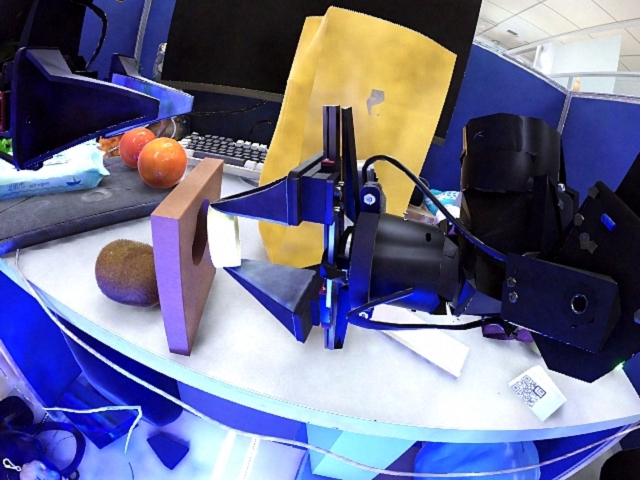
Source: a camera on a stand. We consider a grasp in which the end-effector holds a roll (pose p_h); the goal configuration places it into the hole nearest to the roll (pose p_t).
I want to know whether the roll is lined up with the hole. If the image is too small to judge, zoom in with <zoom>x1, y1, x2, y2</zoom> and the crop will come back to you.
<zoom>120, 160, 270, 310</zoom>
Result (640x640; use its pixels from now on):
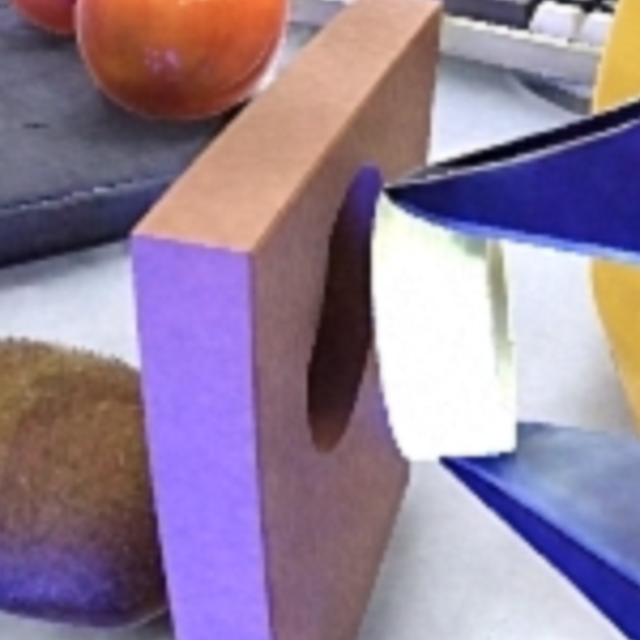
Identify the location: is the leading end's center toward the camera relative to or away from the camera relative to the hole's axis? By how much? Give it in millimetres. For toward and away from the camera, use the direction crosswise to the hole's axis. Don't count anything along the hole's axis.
Can't tell exactly from this view: somewhere between 7 mm toward and 7 mm away. A closer look or another angle would help.
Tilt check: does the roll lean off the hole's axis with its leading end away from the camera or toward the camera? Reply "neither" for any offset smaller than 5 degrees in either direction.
neither
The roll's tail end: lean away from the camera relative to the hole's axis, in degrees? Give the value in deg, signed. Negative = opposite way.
1
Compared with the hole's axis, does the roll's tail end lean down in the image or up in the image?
Up
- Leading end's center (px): [397, 321]
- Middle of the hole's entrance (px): [348, 309]
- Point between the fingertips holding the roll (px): [416, 325]
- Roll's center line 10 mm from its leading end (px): [455, 316]
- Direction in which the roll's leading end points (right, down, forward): [-0.98, 0.09, -0.20]
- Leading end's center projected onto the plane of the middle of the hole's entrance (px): [347, 313]
